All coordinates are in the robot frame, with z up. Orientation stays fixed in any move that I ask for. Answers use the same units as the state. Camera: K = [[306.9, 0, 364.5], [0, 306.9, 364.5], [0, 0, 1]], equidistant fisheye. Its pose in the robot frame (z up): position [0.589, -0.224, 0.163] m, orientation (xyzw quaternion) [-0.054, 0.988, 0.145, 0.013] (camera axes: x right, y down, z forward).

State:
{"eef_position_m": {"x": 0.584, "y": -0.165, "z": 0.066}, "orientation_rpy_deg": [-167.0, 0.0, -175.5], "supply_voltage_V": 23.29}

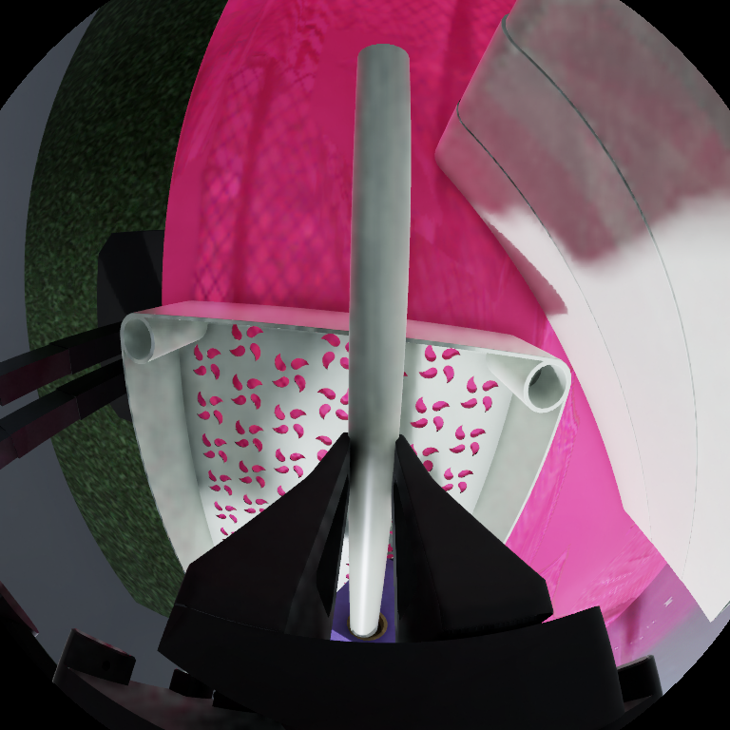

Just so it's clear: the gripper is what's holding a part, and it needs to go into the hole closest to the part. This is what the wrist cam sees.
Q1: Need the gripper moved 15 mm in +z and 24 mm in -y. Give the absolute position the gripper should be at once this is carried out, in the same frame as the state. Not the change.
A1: {"x": 0.584, "y": -0.189, "z": 0.081}

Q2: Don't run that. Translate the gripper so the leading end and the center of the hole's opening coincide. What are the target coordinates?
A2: {"x": 0.582, "y": -0.164, "z": 0.063}
